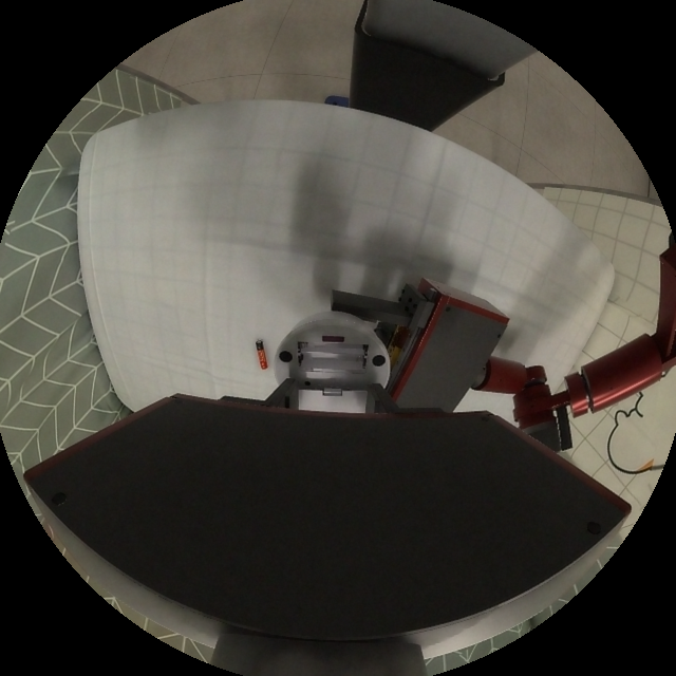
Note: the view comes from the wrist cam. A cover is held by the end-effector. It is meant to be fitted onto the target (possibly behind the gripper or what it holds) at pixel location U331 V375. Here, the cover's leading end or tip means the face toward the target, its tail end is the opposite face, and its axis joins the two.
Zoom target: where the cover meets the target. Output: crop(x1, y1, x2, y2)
crop(150, 270, 390, 510)
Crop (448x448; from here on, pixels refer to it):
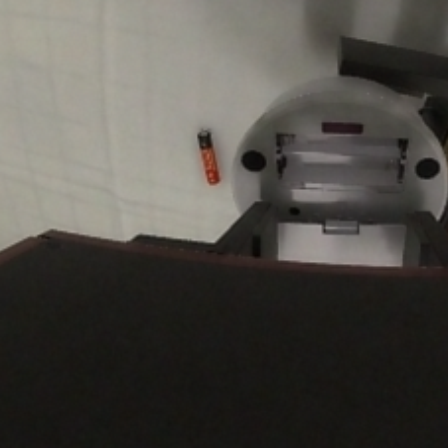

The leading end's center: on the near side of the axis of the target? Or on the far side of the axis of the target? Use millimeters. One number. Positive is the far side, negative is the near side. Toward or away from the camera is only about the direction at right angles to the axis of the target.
9.3

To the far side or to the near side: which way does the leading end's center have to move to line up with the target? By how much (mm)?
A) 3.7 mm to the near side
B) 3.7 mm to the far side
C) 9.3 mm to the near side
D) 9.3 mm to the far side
C

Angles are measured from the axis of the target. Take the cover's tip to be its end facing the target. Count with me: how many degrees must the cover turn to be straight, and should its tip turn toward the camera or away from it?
12 degrees, toward the camera.

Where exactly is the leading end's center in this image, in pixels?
(341, 222)

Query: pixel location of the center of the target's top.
(338, 196)

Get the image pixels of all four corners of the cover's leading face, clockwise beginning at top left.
(326, 219), (356, 220), (356, 225), (326, 224)

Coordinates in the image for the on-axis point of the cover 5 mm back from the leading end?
(341, 229)

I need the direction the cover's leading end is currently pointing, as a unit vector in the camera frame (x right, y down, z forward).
[0.02, -0.31, 0.95]

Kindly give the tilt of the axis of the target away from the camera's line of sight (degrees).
39°

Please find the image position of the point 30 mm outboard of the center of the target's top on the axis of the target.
(336, 252)

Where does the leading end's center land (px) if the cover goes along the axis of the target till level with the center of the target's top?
(341, 214)

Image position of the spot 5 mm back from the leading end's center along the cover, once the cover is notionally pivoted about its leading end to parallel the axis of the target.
(341, 231)

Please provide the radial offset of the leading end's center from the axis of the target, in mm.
9.4 mm

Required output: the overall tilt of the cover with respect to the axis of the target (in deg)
12°
